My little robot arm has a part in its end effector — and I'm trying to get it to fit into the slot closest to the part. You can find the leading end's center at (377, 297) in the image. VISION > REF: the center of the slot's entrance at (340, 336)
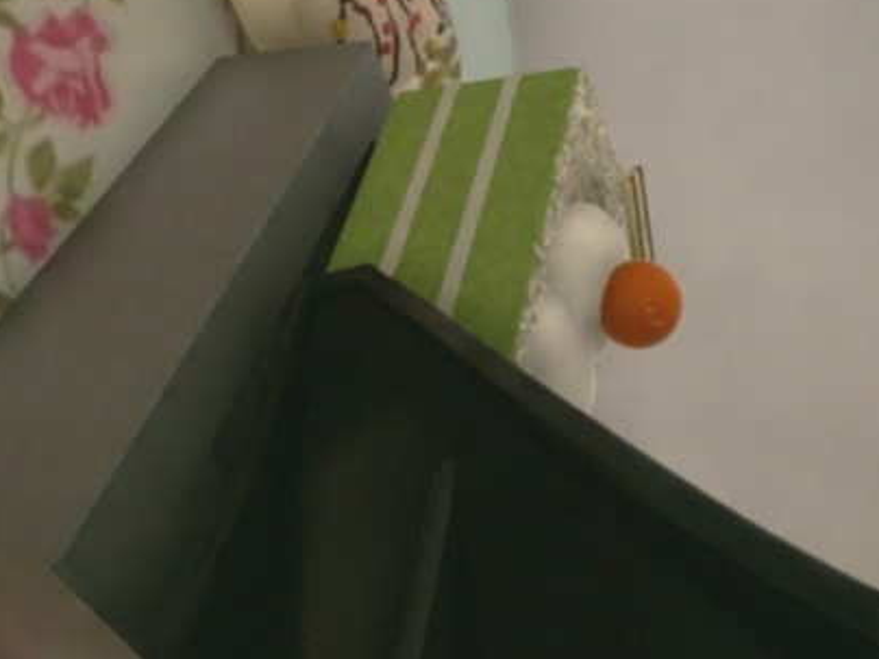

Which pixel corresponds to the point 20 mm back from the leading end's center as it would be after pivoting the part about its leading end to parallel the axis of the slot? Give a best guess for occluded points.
(501, 296)
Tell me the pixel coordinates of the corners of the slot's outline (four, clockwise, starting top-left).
(373, 136), (422, 265), (299, 582), (206, 452)
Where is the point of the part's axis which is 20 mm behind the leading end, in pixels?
(497, 296)
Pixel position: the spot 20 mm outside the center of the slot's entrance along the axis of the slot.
(457, 337)
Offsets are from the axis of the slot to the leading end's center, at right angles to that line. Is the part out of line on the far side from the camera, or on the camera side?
On the camera side, 3 mm.
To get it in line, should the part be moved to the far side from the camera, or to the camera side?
To the far side from the camera, 3 mm.
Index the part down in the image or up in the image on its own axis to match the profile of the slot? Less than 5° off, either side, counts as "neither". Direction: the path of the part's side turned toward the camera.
Up
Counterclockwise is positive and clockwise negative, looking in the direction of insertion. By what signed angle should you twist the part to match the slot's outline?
-10°
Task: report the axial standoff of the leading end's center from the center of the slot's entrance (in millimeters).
8 mm
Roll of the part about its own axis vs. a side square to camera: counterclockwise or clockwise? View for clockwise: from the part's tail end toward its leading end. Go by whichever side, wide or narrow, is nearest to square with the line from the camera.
Clockwise
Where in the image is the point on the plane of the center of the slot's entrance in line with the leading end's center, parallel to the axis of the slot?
(330, 298)
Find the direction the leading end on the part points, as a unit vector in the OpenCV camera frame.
[-0.91, 0.04, 0.41]
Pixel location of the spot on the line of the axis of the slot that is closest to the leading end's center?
(386, 337)
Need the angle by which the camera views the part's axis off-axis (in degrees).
59°
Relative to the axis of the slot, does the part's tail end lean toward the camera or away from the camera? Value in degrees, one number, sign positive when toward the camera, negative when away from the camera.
6
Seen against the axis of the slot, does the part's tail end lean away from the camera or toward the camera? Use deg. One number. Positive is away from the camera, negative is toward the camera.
-6
